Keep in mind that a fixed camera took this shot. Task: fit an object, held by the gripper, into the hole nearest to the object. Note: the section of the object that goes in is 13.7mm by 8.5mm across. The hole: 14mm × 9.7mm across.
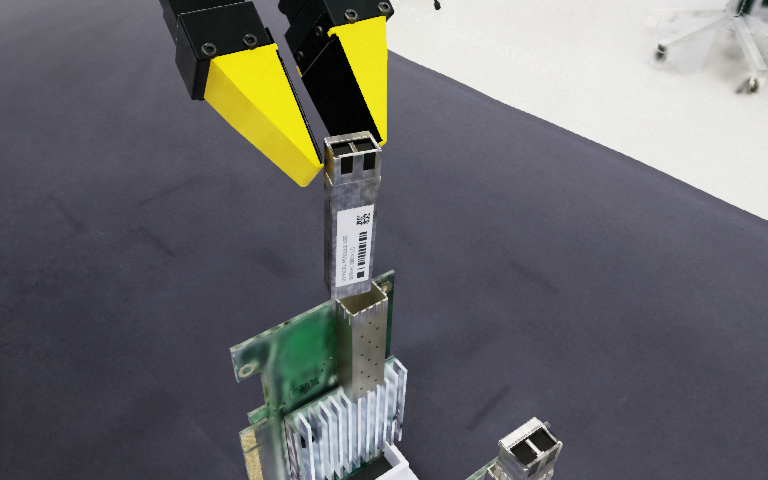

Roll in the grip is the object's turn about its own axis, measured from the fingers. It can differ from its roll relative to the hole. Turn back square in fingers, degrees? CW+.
-13.8°

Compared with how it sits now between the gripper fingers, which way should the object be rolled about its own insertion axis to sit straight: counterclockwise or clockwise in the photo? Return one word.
counterclockwise

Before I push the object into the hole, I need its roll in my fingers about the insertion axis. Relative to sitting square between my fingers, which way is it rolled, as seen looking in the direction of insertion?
Clockwise

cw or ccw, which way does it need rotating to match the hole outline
ccw

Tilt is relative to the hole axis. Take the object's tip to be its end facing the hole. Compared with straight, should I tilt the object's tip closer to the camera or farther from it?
Closer to the camera.

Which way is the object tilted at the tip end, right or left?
Left

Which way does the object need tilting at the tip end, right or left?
Right

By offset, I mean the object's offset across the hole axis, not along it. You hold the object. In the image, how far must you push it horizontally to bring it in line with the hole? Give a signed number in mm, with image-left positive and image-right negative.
-4.9 mm

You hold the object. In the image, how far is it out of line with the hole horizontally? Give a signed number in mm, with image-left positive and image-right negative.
+4.9 mm

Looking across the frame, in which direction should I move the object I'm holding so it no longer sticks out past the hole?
To the right.

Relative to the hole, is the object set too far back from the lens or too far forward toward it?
Too far forward toward the lens, 1.5 mm.

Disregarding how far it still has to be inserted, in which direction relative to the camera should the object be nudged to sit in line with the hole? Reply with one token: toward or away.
away
